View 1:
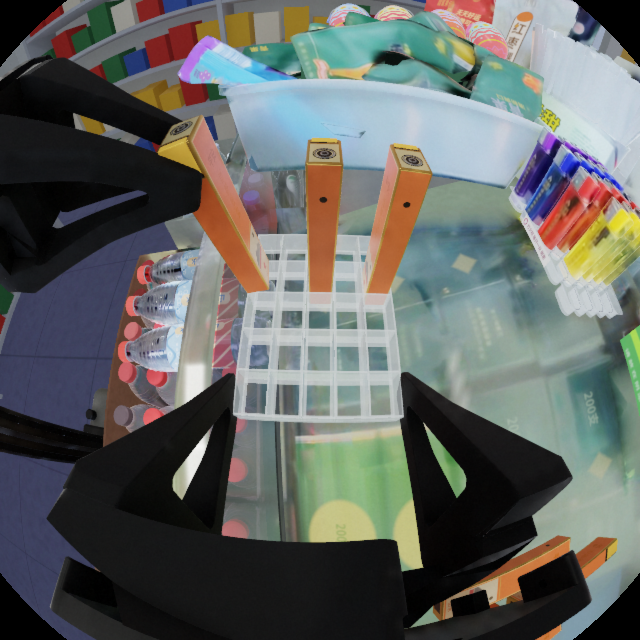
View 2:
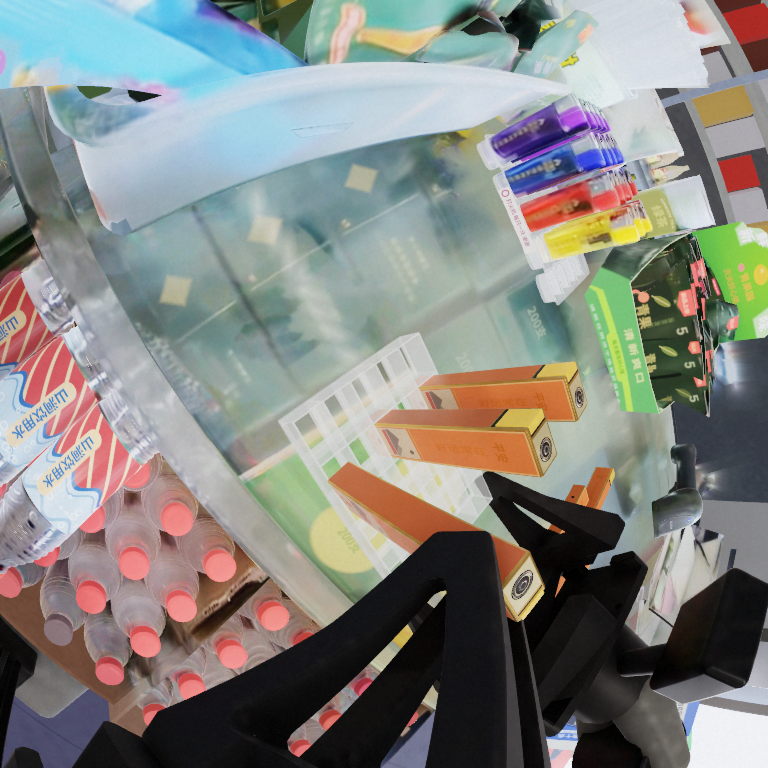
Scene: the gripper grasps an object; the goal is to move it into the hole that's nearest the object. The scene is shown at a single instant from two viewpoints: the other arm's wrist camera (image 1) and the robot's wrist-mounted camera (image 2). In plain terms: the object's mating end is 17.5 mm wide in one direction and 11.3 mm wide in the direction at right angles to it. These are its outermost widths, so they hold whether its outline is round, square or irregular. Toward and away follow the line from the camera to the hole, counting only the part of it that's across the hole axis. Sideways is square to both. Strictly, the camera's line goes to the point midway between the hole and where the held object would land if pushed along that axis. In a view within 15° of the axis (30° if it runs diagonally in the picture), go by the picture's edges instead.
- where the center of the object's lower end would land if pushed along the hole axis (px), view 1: (259, 280)
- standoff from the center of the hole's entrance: 3.0 mm
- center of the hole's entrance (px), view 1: (264, 275)
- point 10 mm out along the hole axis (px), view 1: (261, 263)
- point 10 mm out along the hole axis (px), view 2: (360, 480)
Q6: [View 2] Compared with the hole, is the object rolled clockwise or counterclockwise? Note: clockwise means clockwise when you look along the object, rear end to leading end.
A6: counterclockwise
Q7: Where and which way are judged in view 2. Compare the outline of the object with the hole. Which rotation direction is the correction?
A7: Clockwise
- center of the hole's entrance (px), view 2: (346, 475)
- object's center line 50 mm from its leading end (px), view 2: (435, 540)
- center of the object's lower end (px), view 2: (349, 486)
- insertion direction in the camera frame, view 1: [-0.01, 0.46, 0.89]
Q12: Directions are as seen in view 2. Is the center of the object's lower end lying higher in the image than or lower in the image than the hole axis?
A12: lower
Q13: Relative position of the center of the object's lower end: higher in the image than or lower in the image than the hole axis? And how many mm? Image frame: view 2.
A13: lower, 3.4 mm
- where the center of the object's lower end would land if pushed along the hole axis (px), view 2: (345, 485)
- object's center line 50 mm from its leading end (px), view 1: (217, 203)
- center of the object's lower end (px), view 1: (258, 276)
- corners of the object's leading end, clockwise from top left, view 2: (325, 480), (348, 460), (371, 491), (351, 511)
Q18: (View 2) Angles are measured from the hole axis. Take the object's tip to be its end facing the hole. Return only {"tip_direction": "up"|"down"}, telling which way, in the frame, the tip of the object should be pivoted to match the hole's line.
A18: {"tip_direction": "down"}
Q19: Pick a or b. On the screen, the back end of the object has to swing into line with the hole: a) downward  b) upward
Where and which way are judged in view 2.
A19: b
